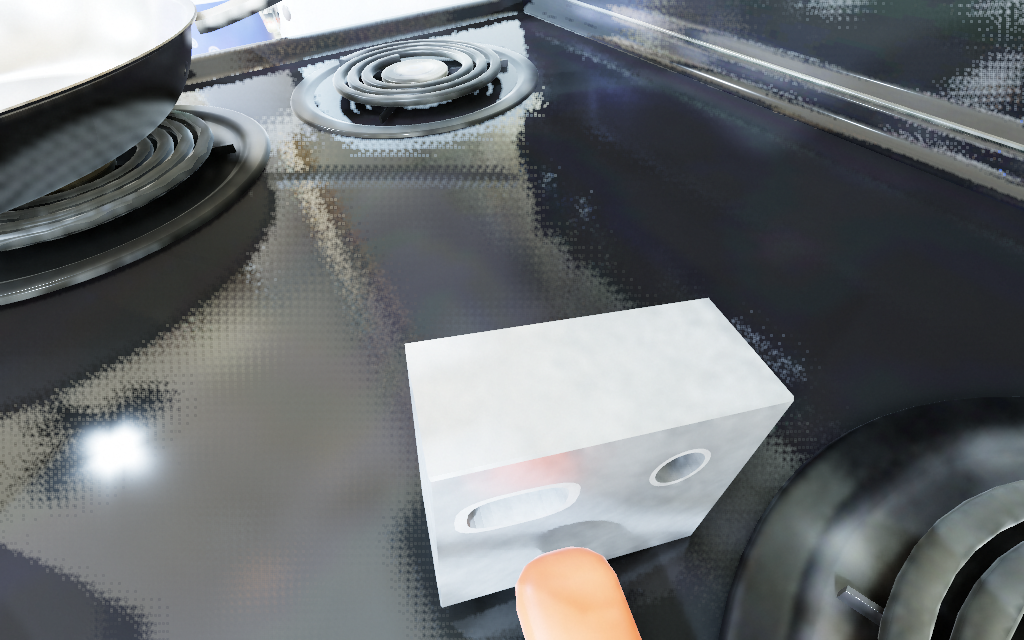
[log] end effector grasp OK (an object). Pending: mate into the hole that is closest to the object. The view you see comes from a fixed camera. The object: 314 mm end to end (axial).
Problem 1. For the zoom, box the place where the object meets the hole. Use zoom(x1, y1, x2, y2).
zoom(390, 400, 630, 640)
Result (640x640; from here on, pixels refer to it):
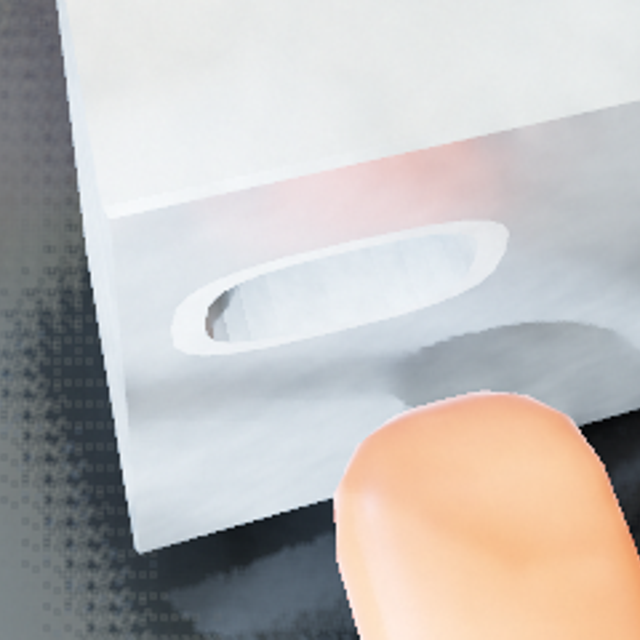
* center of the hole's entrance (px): [344, 288]
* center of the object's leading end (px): [438, 413]
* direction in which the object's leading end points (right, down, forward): [-0.28, -0.66, 0.70]
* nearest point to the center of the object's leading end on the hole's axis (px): [376, 394]
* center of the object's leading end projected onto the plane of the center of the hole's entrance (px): [404, 313]

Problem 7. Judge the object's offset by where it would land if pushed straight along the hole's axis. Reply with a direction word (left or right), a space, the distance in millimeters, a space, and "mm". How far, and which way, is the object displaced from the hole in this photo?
right 3 mm

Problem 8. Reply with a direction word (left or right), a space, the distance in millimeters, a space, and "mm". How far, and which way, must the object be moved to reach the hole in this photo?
left 3 mm

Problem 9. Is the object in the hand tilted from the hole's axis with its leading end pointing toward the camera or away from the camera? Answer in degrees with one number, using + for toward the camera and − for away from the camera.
-1

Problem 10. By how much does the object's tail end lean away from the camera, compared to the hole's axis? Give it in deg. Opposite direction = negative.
-1

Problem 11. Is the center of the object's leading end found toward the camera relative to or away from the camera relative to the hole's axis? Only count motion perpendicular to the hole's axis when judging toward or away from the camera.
away

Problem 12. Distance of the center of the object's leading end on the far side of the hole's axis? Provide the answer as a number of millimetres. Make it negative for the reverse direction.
7
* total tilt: 1°
